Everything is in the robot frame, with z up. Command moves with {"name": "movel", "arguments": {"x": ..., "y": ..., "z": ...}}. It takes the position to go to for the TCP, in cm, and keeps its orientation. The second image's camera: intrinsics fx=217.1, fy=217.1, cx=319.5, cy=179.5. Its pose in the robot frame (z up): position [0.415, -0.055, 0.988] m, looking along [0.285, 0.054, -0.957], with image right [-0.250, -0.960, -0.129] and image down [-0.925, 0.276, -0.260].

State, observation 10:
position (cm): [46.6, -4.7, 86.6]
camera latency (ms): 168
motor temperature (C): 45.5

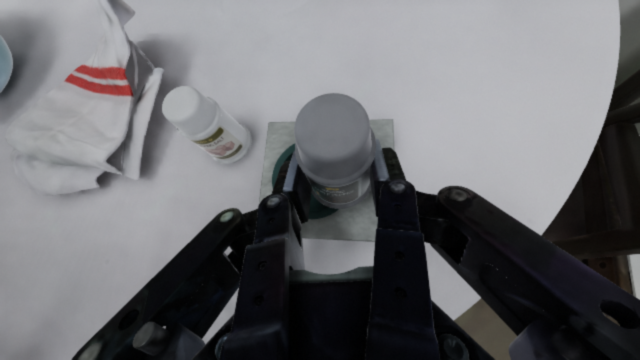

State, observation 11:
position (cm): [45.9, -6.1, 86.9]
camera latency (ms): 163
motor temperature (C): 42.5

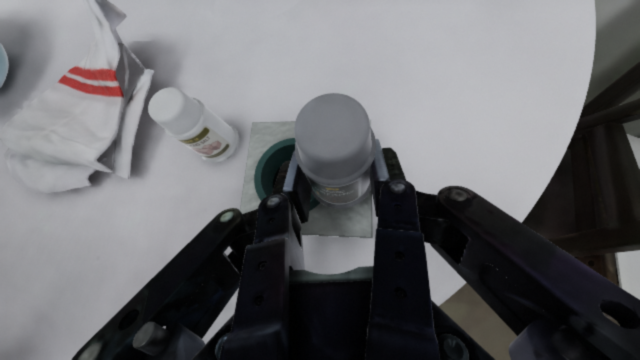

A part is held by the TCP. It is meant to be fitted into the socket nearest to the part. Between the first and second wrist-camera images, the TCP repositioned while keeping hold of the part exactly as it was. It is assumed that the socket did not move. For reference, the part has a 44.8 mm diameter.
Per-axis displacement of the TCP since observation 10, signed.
[-0.7, -1.4, 0.3]
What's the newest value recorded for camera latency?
163 ms
